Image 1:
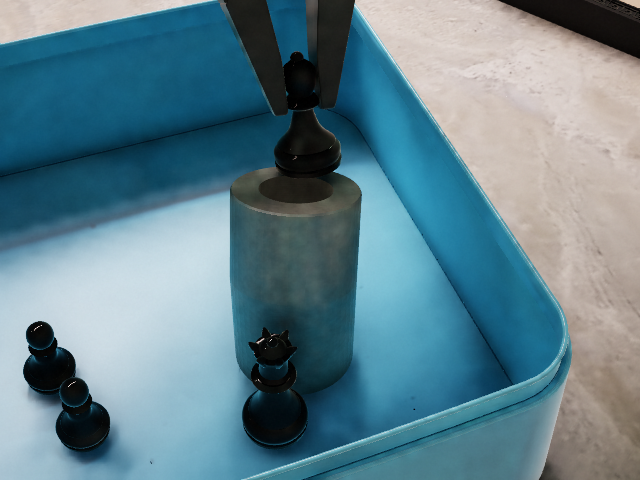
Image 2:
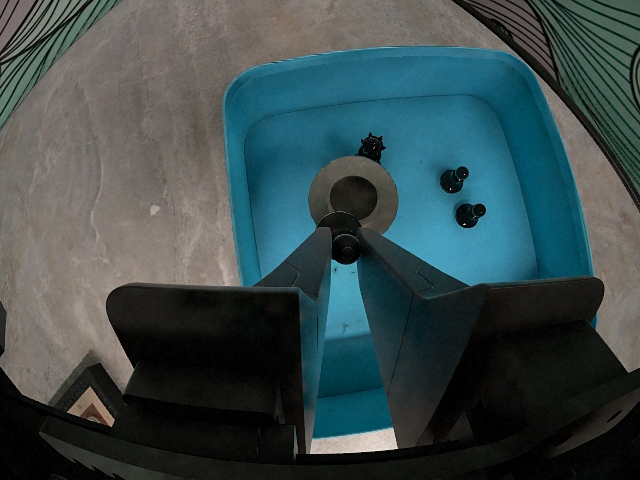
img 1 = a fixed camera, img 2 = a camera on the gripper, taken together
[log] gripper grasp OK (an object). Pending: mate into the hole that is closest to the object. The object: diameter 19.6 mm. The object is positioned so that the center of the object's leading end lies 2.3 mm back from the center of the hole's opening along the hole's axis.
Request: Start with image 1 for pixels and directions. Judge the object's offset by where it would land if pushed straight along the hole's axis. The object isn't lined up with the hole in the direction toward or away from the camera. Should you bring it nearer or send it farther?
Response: Nearer

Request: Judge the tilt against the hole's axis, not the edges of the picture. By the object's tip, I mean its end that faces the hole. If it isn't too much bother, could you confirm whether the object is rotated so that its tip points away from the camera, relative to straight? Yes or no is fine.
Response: Yes

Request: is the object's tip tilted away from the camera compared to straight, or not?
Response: yes

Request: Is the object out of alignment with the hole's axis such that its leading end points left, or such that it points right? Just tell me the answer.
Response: right

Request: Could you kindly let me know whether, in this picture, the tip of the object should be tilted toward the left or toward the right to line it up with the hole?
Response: The tip should be tilted toward the left.
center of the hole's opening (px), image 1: [296, 189]
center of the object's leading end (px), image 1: [308, 164]
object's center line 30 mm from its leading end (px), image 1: [298, 68]
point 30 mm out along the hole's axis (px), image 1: [299, 86]
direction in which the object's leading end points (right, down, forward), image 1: [0.10, 0.86, 0.50]
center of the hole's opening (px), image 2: [353, 201]
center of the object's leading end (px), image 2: [338, 234]
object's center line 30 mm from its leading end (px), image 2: [346, 250]
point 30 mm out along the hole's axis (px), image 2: [351, 215]
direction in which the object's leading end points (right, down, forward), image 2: [-0.03, -0.19, 0.98]
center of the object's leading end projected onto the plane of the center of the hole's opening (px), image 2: [338, 232]
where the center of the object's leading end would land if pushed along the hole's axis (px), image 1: [308, 171]

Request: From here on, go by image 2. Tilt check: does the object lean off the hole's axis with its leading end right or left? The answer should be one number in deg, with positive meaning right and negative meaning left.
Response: -9

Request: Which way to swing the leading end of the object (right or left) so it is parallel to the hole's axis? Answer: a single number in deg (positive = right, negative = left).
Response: 9
